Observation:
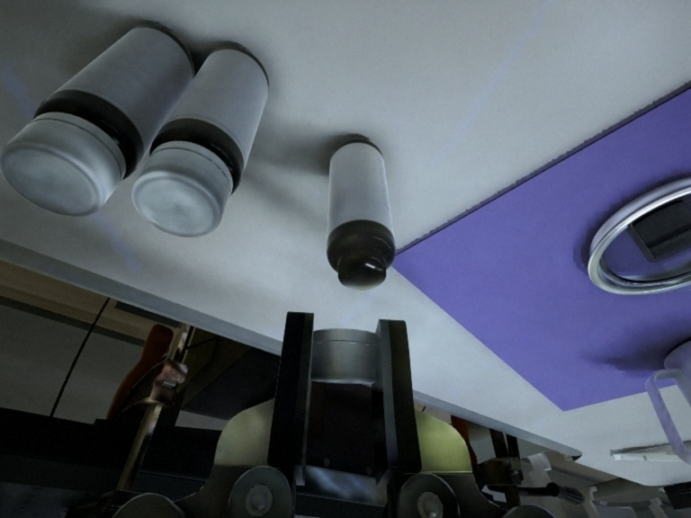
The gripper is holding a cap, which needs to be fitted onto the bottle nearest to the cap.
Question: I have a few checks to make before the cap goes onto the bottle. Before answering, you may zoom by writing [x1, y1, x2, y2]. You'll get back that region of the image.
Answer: [270, 180, 470, 380]
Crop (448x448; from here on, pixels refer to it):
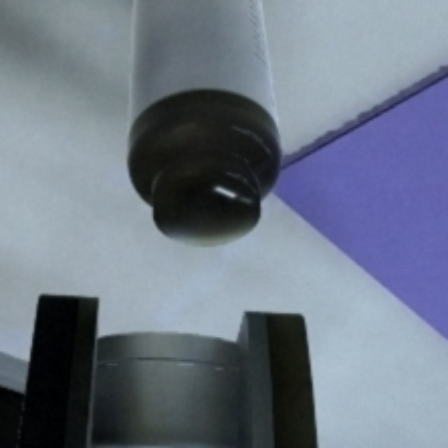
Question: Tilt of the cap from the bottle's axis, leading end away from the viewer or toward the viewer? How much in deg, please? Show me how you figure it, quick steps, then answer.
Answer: If it were straight, the cap would be seen about 59° from end-on
It's seen about 80° from end-on
Its tail end leans 80 - 59 = 21° away from the viewer, so its leading end points toward the viewer
Answer: toward, 21 degrees
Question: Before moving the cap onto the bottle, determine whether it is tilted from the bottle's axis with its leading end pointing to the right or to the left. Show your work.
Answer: Leading end at (168, 346)
10 mm back along its center line: (165, 423)
If it were straight, that would be at (168, 415)
The difference has a component of 4.5 px to the left
At about 7.74 px/mm, that's 4.5 / 7.74 = 0.6 mm
Its tail end leans asin(0.6 / 10) = 3° that way, so its leading end points to the right
Answer: right
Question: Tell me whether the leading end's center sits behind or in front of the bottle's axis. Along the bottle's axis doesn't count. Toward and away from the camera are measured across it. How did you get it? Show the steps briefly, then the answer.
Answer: Leading end at (168, 346), bottle at (206, 213)
Gap along the axis ≈ 19.4 mm
Pushed straight on, it lands at (167, 234)
Its miss has a component of 20.0 px away from the viewer
Scale that way ≈ 4.21 px/mm
Offset = 20.0 / 4.21 = 4.8 mm
Answer: behind
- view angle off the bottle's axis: 50 degrees
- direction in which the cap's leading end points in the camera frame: [0.04, -0.93, 0.37]
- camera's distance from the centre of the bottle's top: 12.1 cm
